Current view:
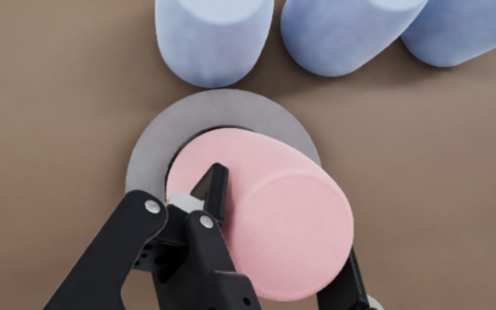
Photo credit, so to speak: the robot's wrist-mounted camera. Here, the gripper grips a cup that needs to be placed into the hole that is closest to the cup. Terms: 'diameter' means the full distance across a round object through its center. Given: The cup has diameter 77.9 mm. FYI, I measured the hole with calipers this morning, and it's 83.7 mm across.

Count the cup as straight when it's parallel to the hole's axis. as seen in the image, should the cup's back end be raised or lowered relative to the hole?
it should be raised.
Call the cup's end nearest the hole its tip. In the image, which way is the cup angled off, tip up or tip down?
Tip up
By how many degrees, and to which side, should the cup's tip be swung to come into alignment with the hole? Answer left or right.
9 degrees, right
